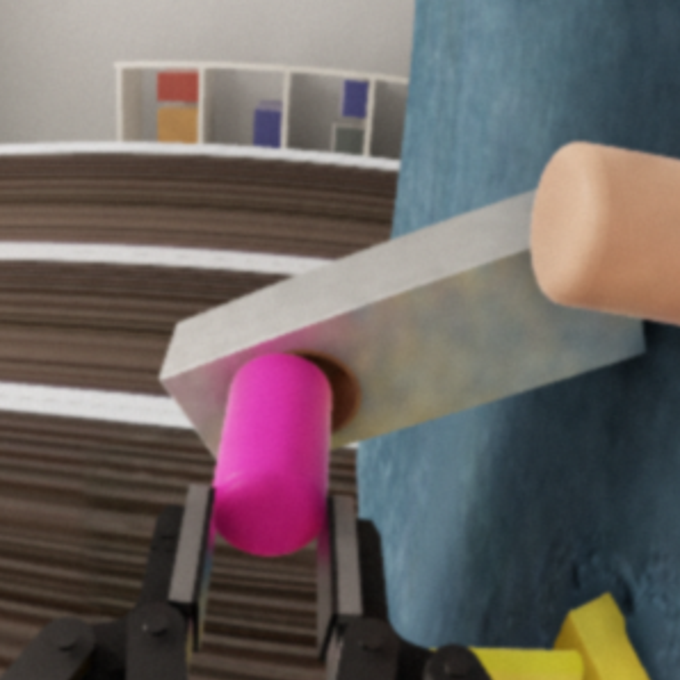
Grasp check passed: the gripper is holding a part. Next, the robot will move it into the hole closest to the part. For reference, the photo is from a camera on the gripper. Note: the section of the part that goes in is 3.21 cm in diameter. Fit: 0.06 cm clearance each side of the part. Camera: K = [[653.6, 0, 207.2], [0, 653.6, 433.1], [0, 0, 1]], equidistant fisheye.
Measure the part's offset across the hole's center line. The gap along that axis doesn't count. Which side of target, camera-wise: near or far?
Near.
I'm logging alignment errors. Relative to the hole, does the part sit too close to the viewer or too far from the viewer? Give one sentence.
It sits too close to the viewer.
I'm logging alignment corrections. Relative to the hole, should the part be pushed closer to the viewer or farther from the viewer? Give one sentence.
It should be pushed farther from the viewer.
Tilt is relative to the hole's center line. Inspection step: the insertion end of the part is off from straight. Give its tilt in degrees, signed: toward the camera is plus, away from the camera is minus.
-4°
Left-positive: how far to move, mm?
-7.2 mm
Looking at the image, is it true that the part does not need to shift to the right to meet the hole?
No
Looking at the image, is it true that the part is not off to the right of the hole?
Yes
